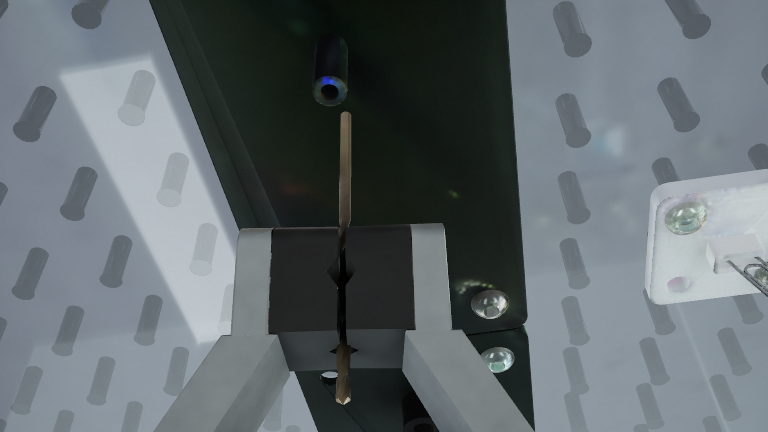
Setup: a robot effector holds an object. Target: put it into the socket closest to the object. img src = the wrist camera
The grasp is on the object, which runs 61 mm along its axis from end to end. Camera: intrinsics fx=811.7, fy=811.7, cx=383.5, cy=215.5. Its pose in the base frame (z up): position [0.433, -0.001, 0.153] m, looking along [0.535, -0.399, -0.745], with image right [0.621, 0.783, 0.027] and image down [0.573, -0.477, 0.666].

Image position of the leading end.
(345, 114)
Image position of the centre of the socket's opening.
(329, 92)
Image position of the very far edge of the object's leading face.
(345, 119)
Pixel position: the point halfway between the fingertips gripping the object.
(343, 235)
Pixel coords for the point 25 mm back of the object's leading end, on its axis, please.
(344, 210)
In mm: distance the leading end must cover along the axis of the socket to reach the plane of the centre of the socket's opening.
7.2 mm
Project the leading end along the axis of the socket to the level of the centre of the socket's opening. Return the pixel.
(346, 93)
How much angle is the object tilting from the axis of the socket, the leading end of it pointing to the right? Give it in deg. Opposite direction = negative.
0
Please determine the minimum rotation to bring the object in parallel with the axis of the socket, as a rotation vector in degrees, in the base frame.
[-3, -3, 0]
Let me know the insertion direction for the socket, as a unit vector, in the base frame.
[0.00, 0.00, -1.00]
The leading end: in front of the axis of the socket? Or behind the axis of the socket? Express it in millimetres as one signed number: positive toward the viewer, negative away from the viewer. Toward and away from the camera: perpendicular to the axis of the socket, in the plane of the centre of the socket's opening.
-0.2
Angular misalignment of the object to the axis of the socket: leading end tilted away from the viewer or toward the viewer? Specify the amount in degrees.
4 degrees toward
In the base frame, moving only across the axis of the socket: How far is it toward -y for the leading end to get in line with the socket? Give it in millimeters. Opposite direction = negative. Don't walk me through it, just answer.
2.3
